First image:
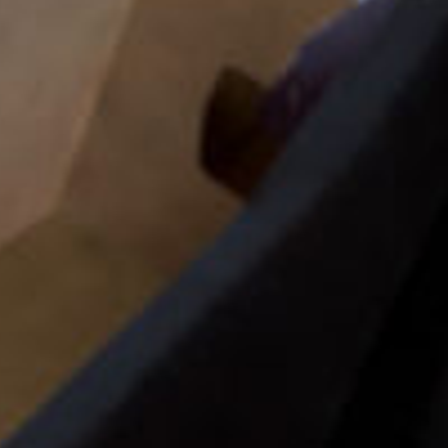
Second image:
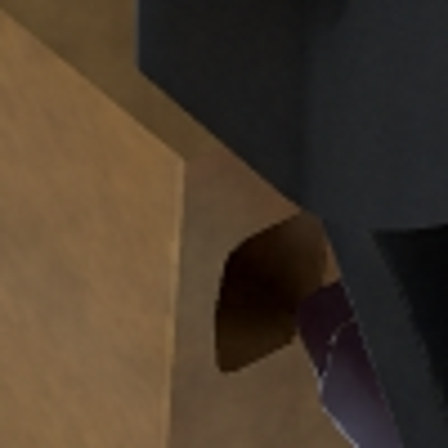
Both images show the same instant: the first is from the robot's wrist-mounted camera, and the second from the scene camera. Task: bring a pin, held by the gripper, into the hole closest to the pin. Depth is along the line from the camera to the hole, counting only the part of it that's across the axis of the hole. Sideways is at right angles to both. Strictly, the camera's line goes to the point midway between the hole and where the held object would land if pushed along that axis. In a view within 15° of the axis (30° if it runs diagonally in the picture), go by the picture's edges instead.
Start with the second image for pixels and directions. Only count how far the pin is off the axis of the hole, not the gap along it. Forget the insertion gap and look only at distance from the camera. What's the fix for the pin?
Move it away from the camera.
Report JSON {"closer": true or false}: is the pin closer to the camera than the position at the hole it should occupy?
{"closer": true}
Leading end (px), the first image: [278, 124]
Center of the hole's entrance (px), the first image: [251, 138]
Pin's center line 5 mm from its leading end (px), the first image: [323, 94]
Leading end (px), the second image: [324, 304]
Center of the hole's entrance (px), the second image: [270, 291]
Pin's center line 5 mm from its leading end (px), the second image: [364, 352]
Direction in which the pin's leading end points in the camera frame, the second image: [-0.54, -0.67, 0.51]
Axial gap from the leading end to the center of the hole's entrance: 4.8 mm
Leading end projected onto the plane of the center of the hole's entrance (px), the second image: [281, 268]
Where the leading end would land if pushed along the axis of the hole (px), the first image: [241, 149]
